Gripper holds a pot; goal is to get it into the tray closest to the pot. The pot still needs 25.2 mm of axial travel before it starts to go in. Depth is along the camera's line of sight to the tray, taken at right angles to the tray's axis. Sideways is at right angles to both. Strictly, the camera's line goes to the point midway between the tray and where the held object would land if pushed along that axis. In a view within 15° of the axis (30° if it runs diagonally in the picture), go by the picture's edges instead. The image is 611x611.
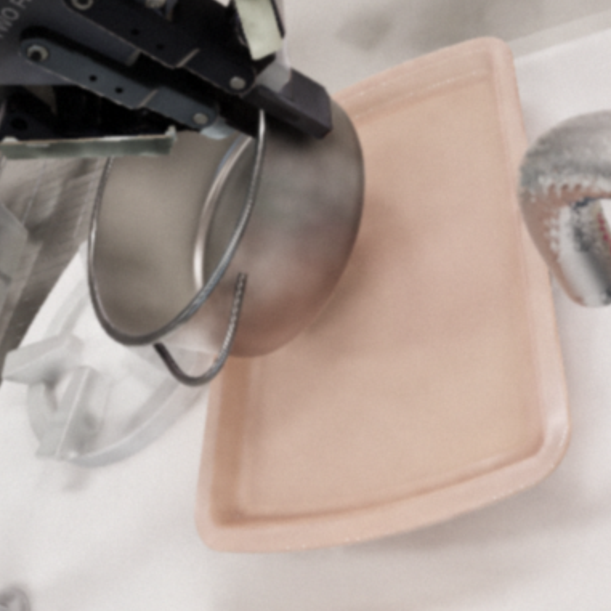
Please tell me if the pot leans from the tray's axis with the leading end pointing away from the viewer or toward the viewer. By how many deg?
1° toward

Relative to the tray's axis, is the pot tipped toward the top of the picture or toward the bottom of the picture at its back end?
Down

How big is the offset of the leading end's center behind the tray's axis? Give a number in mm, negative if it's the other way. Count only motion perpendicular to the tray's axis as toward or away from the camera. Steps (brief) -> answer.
Leading end at (278, 223), tray at (363, 262)
Gap along the axis ≈ 25.2 mm
Pushed straight in, it lands at (311, 254)
Its miss has a component of 43.3 px away from the viewer
Scale that way ≈ 1.61 px/mm
Offset = 43.3 / 1.61 = 26.9 mm
Final answer: 26.9

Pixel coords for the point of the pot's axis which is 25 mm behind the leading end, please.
(229, 206)

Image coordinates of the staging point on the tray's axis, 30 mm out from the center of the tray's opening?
(323, 223)

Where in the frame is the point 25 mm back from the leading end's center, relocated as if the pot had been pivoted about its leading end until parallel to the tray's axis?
(242, 189)
